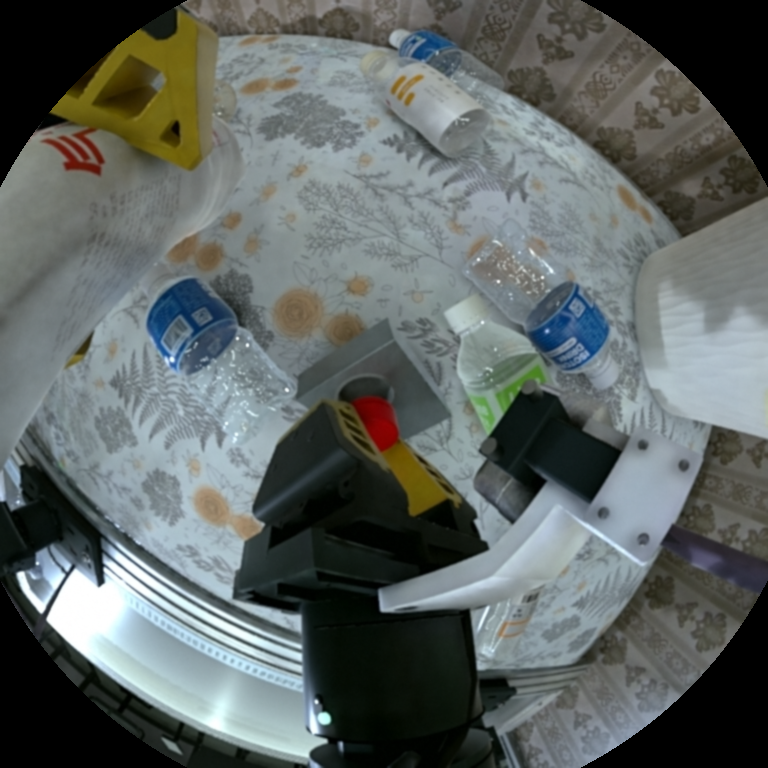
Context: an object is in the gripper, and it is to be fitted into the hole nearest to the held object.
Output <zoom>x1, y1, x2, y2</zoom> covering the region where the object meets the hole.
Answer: <zoom>330, 350, 430, 450</zoom>
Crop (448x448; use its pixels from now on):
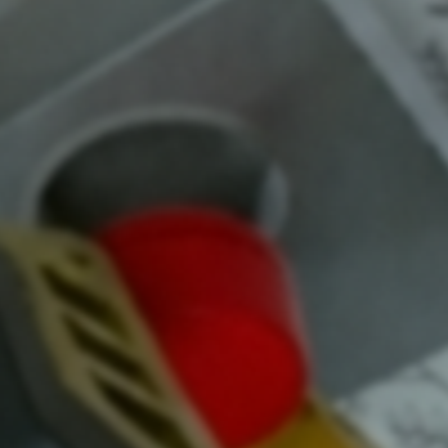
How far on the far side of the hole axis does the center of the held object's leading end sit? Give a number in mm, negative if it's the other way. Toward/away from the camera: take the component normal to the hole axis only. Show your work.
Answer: Leading end at (172,297), hole at (161,215)
Gap along the axis ≈ 8.5 mm
Pushed straight in, it lands at (165,249)
Its miss has a component of 33.9 px away from the camera
Scale that way ≈ 5.45 px/mm
Offset = 33.9 / 5.45 = 6.2 mm
Answer: 6.2
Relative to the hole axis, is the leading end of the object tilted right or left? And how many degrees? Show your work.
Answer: Leading end at (172,297)
10 mm back along its center line: (180,355)
If it were straight, that would be at (181,359)
The difference has a component of 0.4 px left
At about 8.33 px/mm, that's 0.4 / 8.33 = 0.0 mm
Its back end leans asin(0.0 / 10) = 0° that way
Answer: 0°
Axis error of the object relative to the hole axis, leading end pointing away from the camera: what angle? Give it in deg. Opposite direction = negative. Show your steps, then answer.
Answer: Leading end at (172,297)
10 mm back along its center line: (180,355)
If it were straight, that would be at (181,359)
The difference has a component of 3.3 px towards the camera
At about 5.21 px/mm, that's 3.3 / 5.21 = 0.6 mm
Its back end leans asin(0.6 / 10) = 3° that way, so its leading end points away from the camera
Answer: 3
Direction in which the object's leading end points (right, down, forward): [-0.14, -0.62, 0.77]
